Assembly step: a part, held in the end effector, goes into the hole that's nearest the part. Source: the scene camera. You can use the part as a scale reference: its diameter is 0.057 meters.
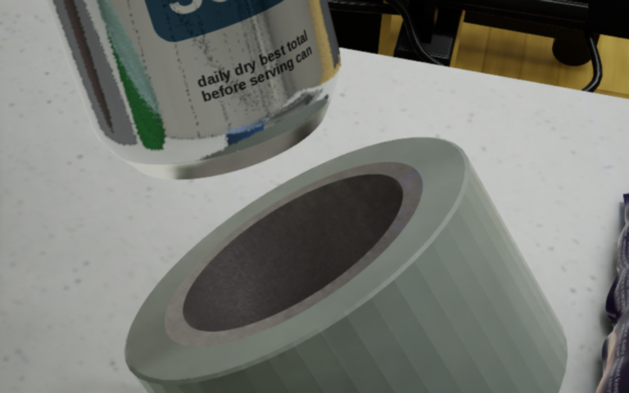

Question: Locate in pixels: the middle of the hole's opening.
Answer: (290, 248)

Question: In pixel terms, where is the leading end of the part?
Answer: (229, 130)

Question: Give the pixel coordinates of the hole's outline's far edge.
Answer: (269, 213)

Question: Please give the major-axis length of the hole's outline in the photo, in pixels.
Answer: 254 px

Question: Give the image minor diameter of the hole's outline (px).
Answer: 91 px

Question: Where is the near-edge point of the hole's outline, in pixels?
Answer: (317, 291)

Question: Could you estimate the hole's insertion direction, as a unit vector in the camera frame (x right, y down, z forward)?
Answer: [0.50, 0.80, 0.33]

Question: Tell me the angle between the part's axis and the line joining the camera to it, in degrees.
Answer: 68 deg

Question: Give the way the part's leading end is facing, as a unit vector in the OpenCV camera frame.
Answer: [0.24, 0.86, 0.45]

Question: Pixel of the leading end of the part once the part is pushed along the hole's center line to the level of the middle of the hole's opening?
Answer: (302, 246)

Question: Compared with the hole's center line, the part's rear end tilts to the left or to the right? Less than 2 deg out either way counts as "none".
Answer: Right

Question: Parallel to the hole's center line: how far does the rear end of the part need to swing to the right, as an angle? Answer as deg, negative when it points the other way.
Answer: -14

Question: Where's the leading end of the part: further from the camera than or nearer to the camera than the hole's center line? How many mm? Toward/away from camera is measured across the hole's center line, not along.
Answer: Nearer, 3 mm

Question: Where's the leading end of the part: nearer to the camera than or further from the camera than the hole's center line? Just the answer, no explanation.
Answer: Nearer

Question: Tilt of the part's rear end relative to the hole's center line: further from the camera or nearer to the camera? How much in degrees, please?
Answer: Nearer, 9 deg

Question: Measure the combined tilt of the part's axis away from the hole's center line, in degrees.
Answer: 16 deg

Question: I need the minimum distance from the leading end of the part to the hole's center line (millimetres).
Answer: 4 mm
